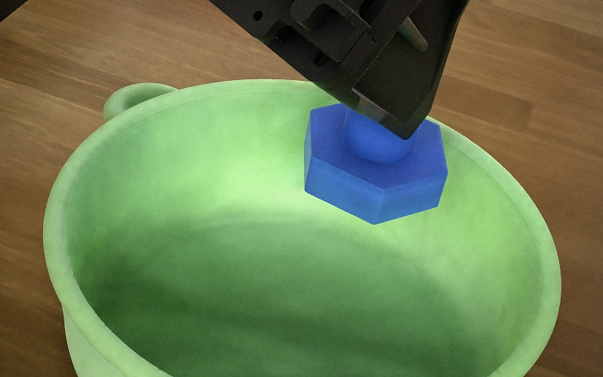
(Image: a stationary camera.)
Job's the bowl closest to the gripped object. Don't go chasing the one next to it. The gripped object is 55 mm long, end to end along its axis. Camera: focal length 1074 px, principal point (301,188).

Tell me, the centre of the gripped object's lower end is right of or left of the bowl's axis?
right
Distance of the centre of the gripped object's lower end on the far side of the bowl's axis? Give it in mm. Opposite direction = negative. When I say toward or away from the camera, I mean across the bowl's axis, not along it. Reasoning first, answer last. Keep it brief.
Lower end at (369,175), bowl at (306,222)
Gap along the axis ≈ 0.7 mm
Pushed straight in, it lands at (368,177)
Its miss has a component of 57.7 px farther from the camera
Scale that way ≈ 2.03 px/mm
Offset = 57.7 / 2.03 = 28.4 mm
=> +28.4
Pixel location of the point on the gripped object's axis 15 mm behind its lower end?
(378,138)
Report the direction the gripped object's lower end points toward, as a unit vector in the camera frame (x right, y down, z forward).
[-0.15, 0.76, 0.63]
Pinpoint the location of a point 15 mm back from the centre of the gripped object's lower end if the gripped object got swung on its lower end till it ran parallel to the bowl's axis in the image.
(377,138)
